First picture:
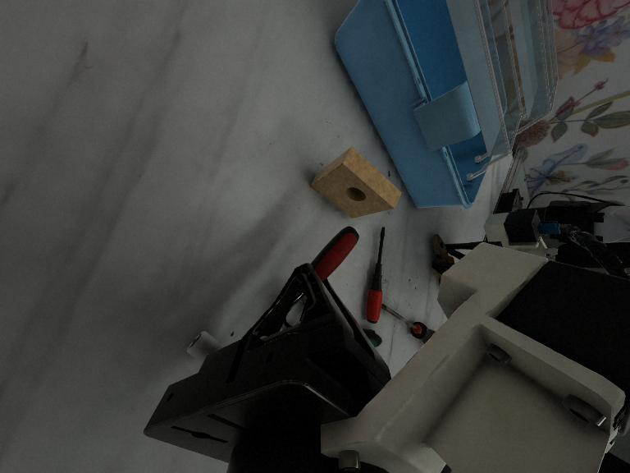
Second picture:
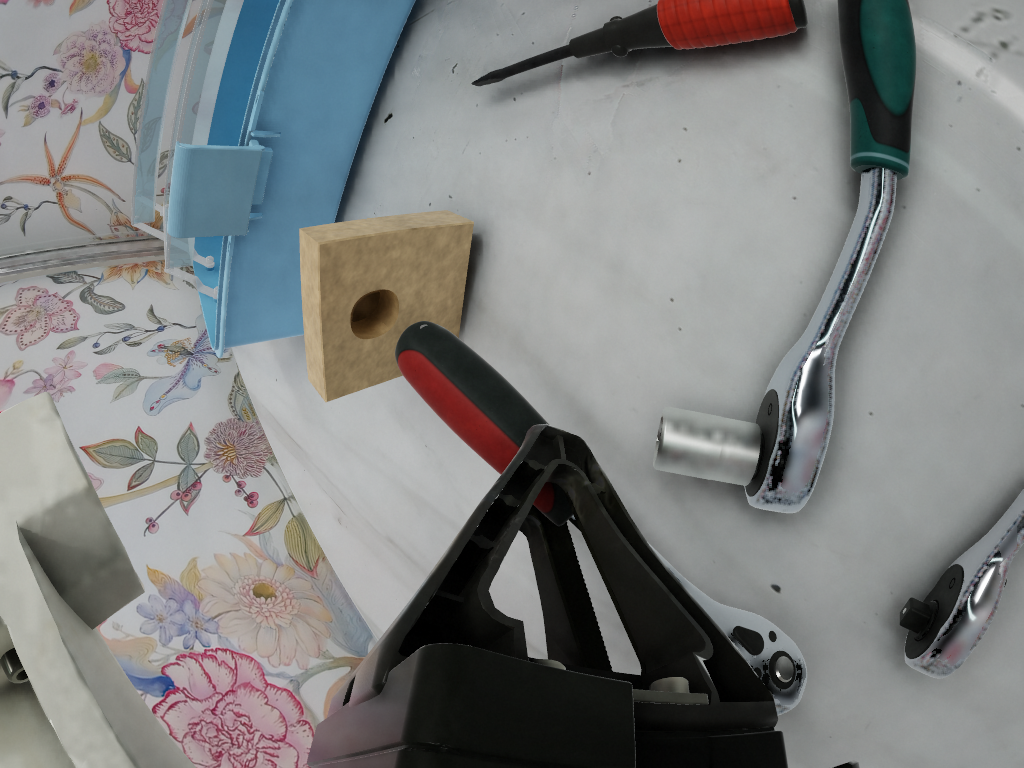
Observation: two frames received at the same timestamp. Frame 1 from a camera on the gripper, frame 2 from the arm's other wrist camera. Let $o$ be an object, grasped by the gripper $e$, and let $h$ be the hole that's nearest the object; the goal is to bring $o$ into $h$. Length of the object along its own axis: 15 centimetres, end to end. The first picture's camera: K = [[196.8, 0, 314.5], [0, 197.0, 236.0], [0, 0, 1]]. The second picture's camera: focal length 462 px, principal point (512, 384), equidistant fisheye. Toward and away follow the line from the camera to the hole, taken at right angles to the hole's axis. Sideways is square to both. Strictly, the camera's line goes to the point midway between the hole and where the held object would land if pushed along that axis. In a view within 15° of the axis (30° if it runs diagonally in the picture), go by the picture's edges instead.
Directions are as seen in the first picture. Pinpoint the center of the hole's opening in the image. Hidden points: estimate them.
(355, 194)
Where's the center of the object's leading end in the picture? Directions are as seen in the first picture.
(354, 230)
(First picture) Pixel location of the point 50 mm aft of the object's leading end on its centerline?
(315, 273)
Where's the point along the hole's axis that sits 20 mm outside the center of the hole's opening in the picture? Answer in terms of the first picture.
(346, 212)
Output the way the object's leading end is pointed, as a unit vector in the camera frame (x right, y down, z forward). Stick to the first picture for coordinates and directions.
[0.68, -0.69, 0.24]
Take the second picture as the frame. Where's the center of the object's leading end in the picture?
(408, 335)
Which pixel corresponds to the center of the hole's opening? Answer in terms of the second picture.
(375, 314)
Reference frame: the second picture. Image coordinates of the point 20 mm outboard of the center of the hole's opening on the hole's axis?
(404, 339)
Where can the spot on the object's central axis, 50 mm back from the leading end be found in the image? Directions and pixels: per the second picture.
(530, 458)
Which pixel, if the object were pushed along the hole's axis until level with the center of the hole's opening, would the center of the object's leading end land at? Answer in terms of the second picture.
(357, 292)
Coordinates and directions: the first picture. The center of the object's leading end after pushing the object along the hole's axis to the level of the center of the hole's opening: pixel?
(368, 199)
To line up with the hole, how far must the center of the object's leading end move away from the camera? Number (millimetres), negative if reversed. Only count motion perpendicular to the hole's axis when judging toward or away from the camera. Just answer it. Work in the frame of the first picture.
1.6
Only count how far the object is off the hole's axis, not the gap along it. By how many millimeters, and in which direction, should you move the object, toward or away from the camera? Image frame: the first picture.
1.6 mm away from the camera
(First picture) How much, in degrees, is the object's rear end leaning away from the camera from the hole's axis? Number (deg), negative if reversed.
-1
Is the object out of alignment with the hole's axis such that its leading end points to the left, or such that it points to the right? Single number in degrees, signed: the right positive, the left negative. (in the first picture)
17
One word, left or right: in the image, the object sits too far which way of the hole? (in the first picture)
right
